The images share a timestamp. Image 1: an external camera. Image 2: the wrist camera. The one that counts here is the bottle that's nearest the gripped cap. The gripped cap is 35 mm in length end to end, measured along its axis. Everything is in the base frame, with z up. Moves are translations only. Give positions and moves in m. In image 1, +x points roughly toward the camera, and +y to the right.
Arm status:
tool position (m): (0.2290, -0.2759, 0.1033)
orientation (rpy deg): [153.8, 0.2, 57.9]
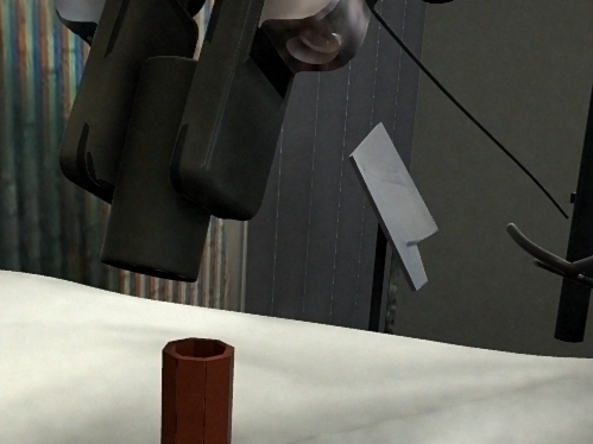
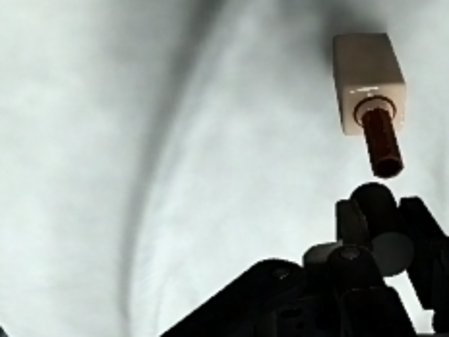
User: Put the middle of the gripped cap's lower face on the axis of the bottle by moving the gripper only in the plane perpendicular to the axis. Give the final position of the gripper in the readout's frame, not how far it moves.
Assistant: (0.2297, -0.2670, 0.1033)
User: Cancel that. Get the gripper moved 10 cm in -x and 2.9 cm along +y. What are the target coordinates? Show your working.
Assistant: Now at (0.2290, -0.2759, 0.1033)
Move by (-0.1000, 0.0290, 0.0000)
x: 0.2290 - 0.1000 = 0.1290
y: -0.2759 + 0.0290 = -0.2469
z: 0.1033 + 0.0000 = 0.1033
Answer: (0.1290, -0.2469, 0.1033)
